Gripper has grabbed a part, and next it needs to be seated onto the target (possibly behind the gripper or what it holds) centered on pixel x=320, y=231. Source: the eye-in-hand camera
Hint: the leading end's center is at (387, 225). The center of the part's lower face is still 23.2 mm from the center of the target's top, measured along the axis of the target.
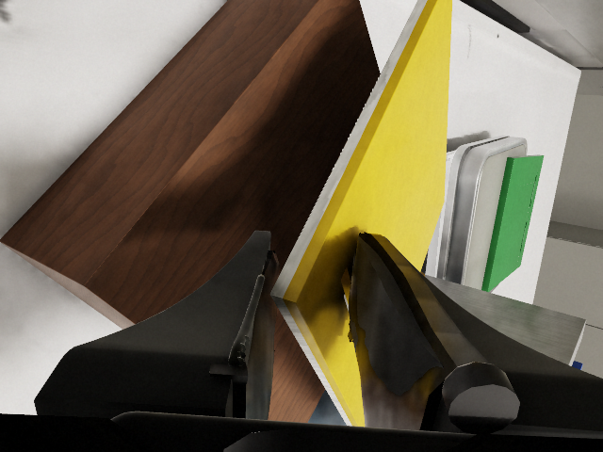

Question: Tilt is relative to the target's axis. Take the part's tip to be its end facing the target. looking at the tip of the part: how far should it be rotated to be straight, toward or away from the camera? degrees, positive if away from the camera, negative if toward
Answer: +11°
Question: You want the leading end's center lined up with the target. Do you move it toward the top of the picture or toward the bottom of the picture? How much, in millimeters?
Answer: 7.8 mm down
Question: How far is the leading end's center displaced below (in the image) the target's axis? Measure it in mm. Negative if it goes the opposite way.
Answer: -7.8
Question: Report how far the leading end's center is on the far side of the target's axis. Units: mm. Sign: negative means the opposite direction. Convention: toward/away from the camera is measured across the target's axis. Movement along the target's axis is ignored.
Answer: 5.7
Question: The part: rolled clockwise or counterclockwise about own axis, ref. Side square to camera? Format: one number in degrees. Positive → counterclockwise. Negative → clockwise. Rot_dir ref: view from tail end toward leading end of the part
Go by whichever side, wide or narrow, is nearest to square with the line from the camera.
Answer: -32
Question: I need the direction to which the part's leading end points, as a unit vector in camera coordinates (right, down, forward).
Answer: [-0.89, -0.22, 0.40]
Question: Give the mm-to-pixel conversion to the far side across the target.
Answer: 1.4
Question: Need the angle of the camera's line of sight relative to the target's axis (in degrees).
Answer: 58
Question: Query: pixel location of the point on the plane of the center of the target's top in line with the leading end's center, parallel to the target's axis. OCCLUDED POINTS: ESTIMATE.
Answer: (332, 213)
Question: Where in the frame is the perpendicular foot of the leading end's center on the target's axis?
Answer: (374, 245)
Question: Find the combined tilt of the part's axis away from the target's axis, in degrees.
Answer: 11
